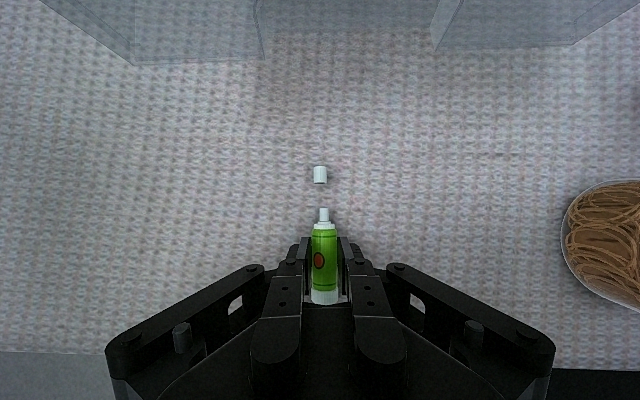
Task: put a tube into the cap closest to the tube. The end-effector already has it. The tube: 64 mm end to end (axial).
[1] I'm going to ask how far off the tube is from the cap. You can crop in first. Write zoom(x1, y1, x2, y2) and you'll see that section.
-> zoom(270, 140, 370, 240)
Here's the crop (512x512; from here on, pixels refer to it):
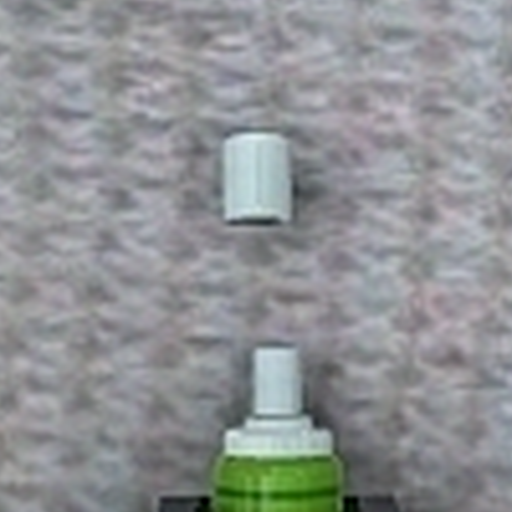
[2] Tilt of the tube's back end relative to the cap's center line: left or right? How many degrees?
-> 0°
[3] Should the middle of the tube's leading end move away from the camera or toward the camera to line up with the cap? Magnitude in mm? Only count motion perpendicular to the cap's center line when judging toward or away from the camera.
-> Unclear from this view: somewhere between 6.0 mm toward and 20.0 mm away. I'd look again from closer, or from another side.
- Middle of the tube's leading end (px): (276,349)
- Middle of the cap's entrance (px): (256,220)
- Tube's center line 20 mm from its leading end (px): (278,494)
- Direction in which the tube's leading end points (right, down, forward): [-0.01, -1.00, 0.04]
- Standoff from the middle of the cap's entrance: 17.7 mm
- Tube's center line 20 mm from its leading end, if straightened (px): (278,494)
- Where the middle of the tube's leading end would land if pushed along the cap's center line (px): (275,221)
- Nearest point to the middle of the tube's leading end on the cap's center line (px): (258,349)
